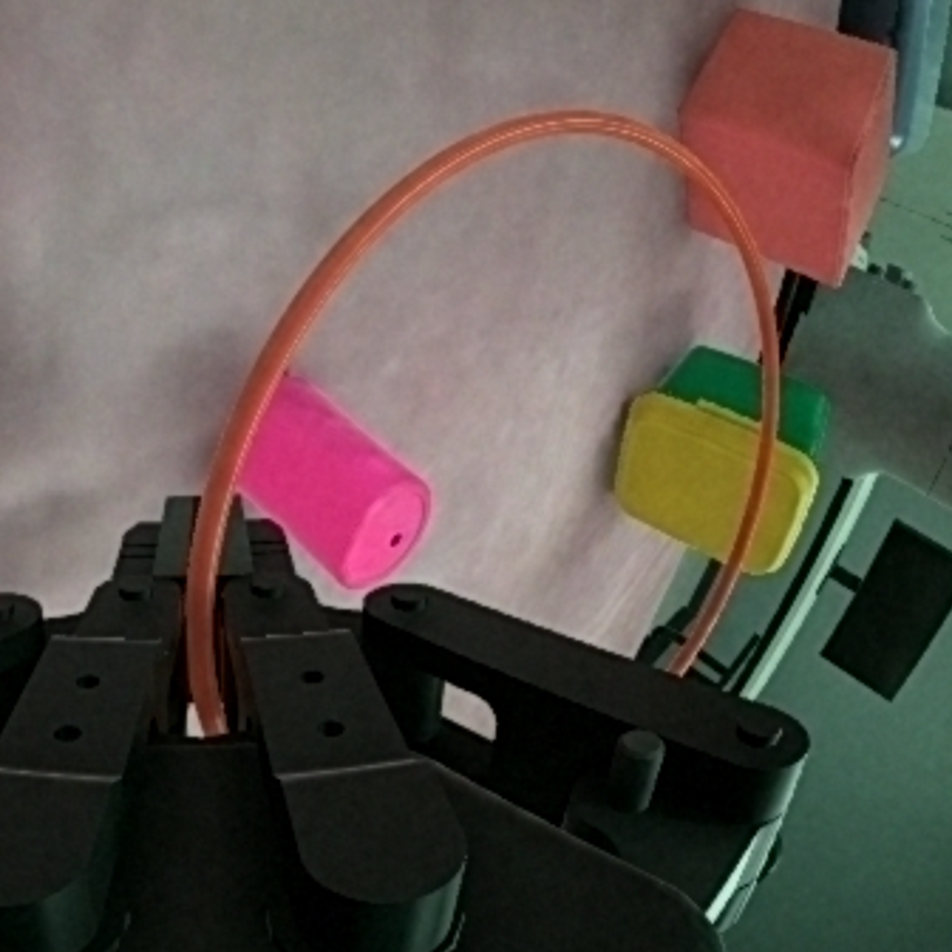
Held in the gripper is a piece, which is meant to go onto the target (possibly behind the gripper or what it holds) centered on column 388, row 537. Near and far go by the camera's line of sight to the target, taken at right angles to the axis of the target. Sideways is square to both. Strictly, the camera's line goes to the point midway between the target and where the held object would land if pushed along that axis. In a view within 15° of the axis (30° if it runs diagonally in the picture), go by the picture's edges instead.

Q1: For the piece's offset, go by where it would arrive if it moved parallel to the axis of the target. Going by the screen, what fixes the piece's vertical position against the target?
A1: Bring it lower
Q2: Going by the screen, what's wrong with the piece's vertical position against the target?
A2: It's high
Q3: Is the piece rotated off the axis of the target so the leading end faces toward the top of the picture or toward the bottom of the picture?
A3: Down
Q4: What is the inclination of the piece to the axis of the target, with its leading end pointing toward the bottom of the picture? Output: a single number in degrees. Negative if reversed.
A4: 3.1
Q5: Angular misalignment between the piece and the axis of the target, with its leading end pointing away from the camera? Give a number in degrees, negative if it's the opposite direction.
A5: 18.9
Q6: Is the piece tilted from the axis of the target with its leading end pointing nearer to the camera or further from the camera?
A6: Further
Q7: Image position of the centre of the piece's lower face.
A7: (558, 526)
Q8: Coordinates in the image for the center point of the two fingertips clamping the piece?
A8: (205, 559)
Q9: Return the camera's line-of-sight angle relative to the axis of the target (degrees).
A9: 61.4
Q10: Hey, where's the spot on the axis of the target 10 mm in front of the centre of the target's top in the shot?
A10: (422, 563)
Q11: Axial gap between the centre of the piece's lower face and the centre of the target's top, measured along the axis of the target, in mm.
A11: 33 mm
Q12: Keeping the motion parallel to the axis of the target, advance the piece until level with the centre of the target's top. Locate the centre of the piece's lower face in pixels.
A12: (431, 444)
